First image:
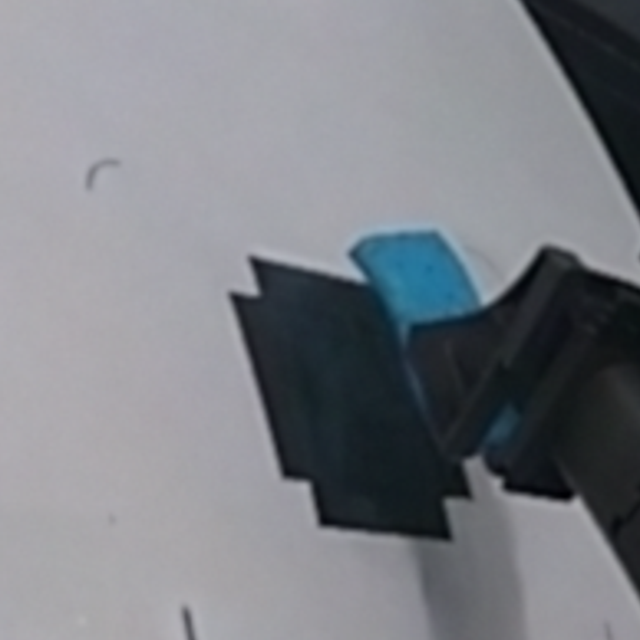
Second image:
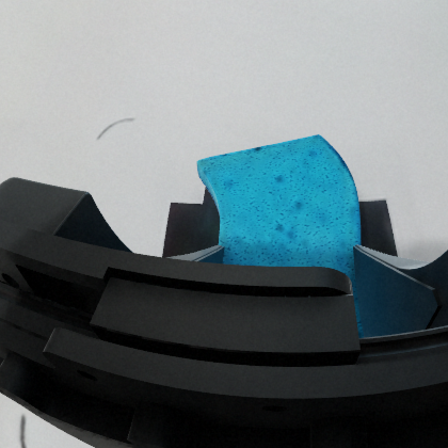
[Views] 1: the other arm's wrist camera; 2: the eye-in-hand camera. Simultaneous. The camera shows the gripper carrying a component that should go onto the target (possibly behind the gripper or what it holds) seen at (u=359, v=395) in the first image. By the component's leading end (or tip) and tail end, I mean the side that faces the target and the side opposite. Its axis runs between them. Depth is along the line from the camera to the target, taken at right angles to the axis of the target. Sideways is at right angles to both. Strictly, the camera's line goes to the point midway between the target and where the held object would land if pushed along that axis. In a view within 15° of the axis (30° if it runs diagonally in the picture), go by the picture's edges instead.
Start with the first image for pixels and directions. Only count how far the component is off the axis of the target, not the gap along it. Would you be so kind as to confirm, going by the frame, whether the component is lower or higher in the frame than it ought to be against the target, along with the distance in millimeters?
Lower, 6.1 mm
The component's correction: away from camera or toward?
Away from the camera.
